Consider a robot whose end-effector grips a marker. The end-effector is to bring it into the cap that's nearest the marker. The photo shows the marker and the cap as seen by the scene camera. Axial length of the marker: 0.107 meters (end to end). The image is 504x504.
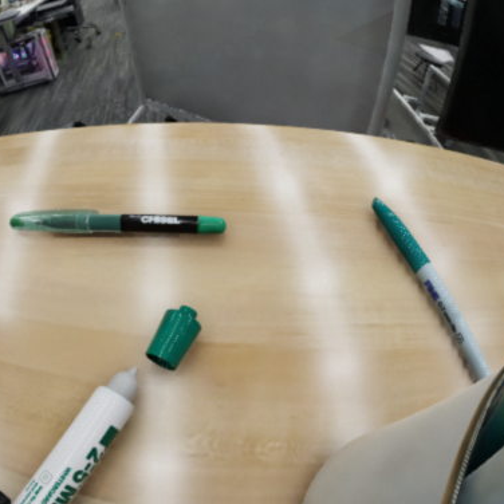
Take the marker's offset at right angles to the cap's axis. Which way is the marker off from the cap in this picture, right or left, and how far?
Left, 7.5 mm

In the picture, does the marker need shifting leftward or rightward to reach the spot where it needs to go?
It needs shifting rightward.

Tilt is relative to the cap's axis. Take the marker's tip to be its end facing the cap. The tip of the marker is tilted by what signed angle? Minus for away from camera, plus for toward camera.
-4°

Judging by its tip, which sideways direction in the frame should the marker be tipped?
Left

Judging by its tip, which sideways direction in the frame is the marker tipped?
Right

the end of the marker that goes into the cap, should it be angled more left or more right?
left
